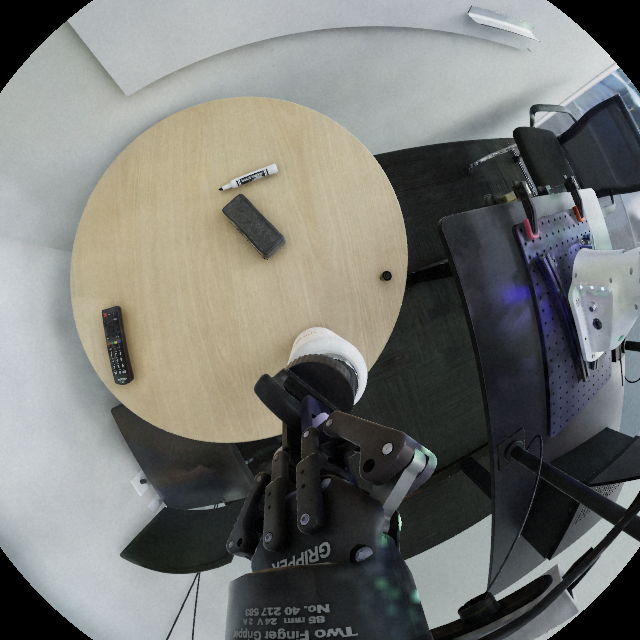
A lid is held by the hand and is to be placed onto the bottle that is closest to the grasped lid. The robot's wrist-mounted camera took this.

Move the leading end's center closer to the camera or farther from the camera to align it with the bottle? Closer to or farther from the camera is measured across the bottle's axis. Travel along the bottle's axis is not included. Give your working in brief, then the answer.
Leading end at (316, 389), bottle at (330, 386)
Gap along the axis ≈ 16.0 mm
Pushed straight on, it lands at (315, 384)
Its miss has a component of 5.7 px closer to the camera
Scale that way ≈ 0.99 px/mm
Offset = 5.7 / 0.99 = 5.8 mm
Final answer: Farther

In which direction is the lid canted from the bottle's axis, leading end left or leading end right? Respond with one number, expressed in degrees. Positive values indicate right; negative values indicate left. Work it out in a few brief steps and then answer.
Leading end at (316, 389)
10 mm back along its center line: (315, 394)
If it were straight, that would be at (317, 392)
The difference has a component of 2.3 px left
At about 1.15 px/mm, that's 2.3 / 1.15 = 2.0 mm
Its back end leans asin(2.0 / 10) = 12° that way, so its leading end points right
Final answer: +12

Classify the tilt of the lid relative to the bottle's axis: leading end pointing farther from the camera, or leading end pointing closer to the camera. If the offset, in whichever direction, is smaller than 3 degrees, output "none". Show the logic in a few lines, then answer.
Leading end at (316, 389)
10 mm back along its center line: (315, 394)
If it were straight, that would be at (317, 392)
The difference has a component of 1.3 px farther from the camera
At about 1.09 px/mm, that's 1.3 / 1.09 = 1.2 mm
Its back end leans asin(1.2 / 10) = 7° that way, so its leading end points closer to the camera
Final answer: Closer

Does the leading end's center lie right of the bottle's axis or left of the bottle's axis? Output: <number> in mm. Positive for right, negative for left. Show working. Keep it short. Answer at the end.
Leading end at (316, 389), bottle at (330, 386)
Gap along the axis ≈ 16.0 mm
Pushed straight on, it lands at (315, 384)
Its miss has a component of 13.5 px left
Scale that way ≈ 1.04 px/mm
Offset = 13.5 / 1.04 = 13.0 mm
Final answer: -13.0
